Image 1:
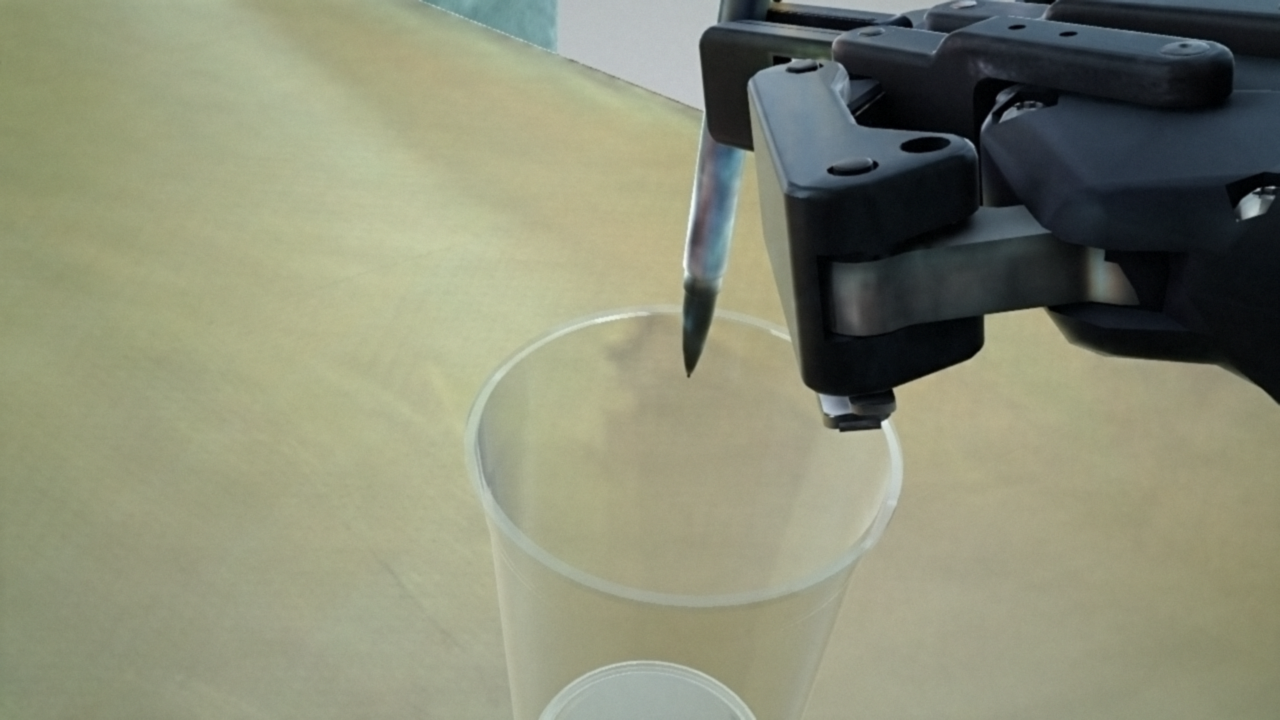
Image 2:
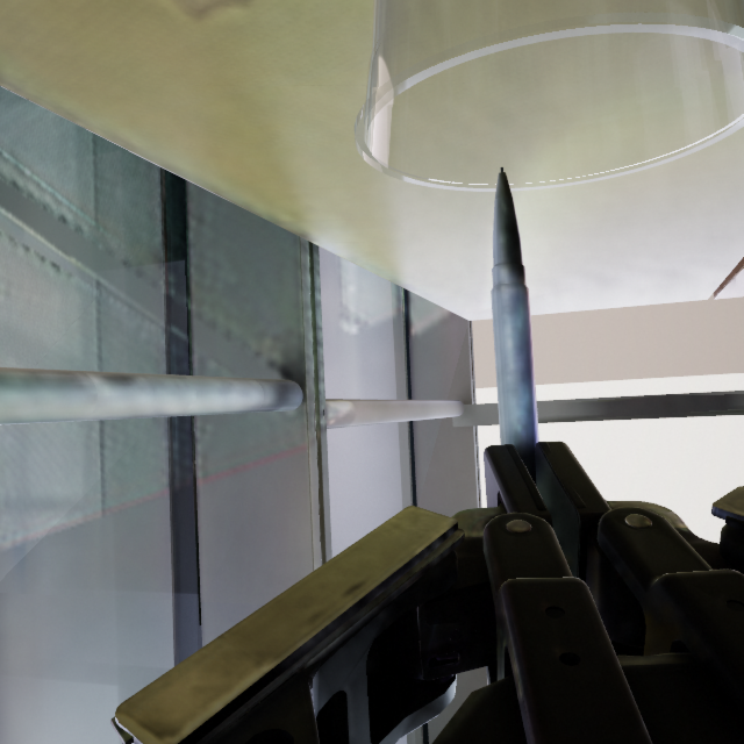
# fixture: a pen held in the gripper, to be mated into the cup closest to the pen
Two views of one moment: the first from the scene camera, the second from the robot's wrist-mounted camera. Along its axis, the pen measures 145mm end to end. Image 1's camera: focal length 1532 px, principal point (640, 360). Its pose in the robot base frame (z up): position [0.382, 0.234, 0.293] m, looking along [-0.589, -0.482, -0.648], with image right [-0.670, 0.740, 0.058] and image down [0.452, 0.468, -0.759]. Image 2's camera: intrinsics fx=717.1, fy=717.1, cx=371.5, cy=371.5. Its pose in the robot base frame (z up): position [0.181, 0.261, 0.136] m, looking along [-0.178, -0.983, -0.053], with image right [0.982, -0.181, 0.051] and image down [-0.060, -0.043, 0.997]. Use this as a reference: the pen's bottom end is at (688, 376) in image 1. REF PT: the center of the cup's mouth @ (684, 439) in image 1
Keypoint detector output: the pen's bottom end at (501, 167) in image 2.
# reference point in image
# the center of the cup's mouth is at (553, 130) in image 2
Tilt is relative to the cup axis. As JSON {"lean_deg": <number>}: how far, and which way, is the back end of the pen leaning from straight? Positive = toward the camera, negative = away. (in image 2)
{"lean_deg": 3}
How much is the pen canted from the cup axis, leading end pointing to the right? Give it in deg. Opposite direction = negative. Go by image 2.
0
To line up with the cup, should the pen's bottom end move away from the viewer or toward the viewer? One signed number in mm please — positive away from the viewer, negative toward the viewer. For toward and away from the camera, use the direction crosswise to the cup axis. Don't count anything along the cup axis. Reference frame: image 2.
-9
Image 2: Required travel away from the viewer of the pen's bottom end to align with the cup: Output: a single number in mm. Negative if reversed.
-9
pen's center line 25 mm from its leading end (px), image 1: (702, 286)
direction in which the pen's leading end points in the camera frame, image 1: [-0.09, 0.74, 0.67]
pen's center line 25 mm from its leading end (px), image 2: (508, 267)
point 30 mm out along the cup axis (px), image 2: (561, 260)
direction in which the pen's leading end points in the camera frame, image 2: [-0.04, -0.99, 0.10]
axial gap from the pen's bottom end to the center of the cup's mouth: 4 mm
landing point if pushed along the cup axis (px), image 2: (500, 150)
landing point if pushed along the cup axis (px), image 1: (687, 391)
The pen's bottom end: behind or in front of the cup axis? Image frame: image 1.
behind
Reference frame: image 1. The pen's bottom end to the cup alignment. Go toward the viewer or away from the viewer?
toward
